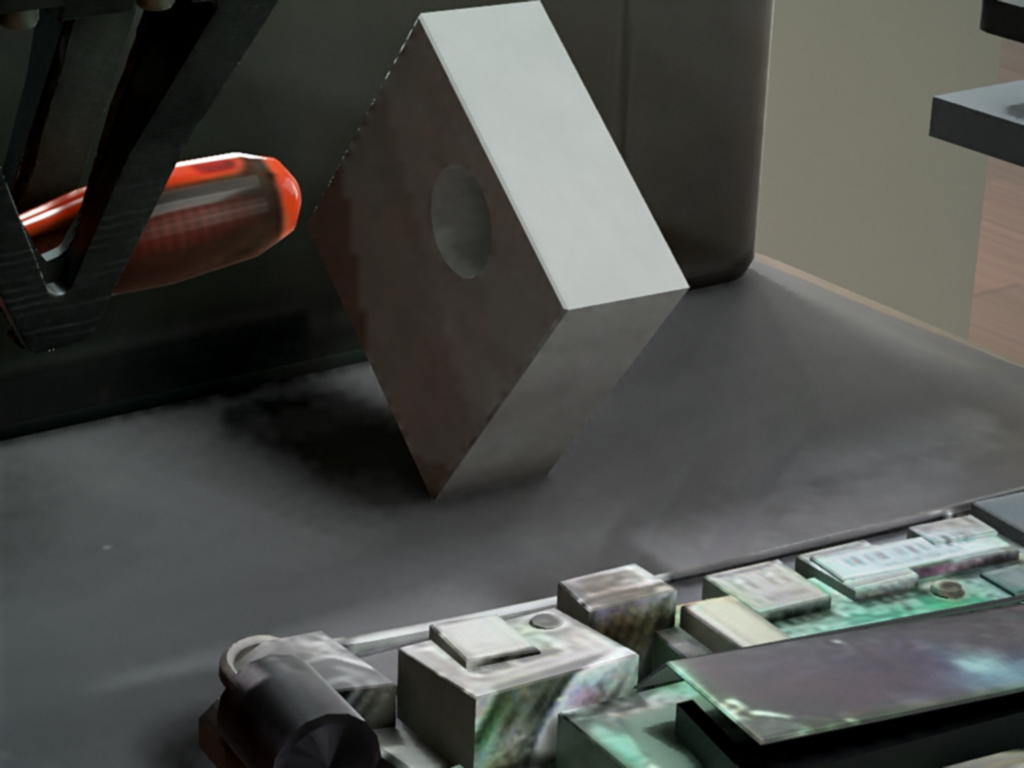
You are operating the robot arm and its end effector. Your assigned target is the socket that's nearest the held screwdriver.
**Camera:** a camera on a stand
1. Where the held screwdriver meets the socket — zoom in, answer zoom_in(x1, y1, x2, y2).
zoom_in(0, 0, 560, 560)
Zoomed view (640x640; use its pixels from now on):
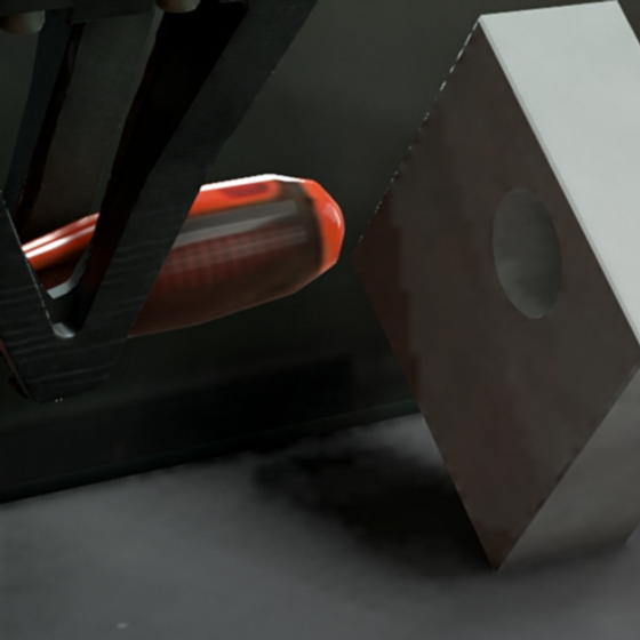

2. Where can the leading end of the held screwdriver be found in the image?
(335, 219)

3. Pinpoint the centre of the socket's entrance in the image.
(526, 253)

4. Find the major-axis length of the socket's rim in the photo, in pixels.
130 px

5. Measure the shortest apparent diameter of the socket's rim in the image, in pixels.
66 px

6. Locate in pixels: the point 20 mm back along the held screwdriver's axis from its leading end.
(212, 250)

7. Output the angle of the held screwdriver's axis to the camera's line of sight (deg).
66°

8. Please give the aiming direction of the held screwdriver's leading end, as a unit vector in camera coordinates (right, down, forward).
[0.85, -0.25, 0.46]

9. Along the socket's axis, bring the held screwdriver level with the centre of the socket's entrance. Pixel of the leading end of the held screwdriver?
(527, 191)

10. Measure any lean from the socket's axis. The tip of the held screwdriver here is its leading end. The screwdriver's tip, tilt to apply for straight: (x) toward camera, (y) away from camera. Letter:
y

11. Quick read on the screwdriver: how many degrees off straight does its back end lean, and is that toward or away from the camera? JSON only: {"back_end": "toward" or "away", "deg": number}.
{"back_end": "away", "deg": 3}

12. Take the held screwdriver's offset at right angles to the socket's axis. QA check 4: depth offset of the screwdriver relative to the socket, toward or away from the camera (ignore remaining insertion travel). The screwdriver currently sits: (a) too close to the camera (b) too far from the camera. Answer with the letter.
a

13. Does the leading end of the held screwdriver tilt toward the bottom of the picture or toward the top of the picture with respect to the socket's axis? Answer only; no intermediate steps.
Up
